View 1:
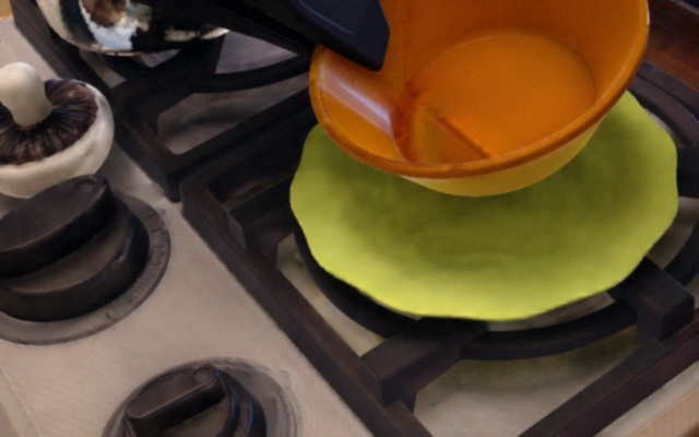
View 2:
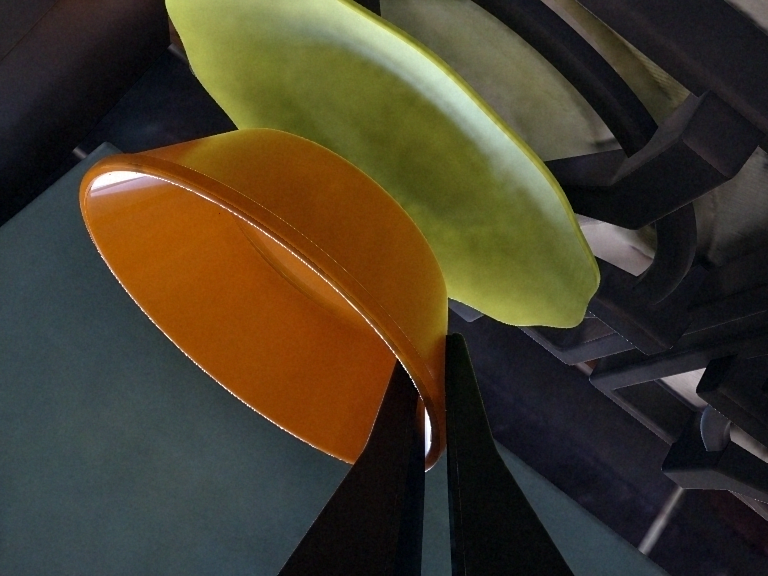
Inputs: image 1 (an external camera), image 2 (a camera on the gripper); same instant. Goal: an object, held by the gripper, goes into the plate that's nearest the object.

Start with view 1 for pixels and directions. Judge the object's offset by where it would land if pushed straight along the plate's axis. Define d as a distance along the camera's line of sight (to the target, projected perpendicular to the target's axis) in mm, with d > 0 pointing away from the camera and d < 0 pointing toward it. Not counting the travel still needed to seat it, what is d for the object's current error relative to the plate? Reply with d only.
4.0
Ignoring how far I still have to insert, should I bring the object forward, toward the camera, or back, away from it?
I should bring it forward.
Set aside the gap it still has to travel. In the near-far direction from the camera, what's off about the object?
It's too far from the camera.
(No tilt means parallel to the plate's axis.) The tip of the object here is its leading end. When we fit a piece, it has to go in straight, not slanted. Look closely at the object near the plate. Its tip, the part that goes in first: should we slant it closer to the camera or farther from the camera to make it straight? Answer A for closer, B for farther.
A
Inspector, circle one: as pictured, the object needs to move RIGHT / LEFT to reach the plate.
Left
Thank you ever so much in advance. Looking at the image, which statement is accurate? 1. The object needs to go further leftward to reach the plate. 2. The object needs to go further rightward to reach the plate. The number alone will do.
1
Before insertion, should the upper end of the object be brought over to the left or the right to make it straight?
right
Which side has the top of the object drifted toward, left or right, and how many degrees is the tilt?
Left, 8°
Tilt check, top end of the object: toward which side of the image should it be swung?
Right
